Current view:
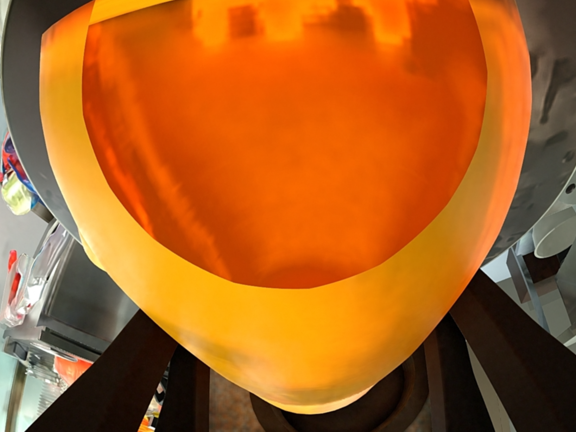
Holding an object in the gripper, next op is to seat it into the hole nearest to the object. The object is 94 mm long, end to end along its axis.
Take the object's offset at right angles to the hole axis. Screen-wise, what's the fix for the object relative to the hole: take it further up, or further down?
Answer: Take it further down on the screen.
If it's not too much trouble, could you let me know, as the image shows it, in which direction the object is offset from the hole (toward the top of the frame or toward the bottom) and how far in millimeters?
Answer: Toward the top of the frame, 8.1 mm
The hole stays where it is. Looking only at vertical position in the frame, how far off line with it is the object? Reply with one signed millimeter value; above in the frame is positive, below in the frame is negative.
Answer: +8.1 mm
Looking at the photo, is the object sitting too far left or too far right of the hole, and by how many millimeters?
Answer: Too far left, 7.2 mm
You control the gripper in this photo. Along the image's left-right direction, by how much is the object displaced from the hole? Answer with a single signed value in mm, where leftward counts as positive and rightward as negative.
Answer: +7.2 mm
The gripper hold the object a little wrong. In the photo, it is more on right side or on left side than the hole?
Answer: Left side
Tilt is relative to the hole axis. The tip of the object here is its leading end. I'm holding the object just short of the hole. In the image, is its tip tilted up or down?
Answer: Down
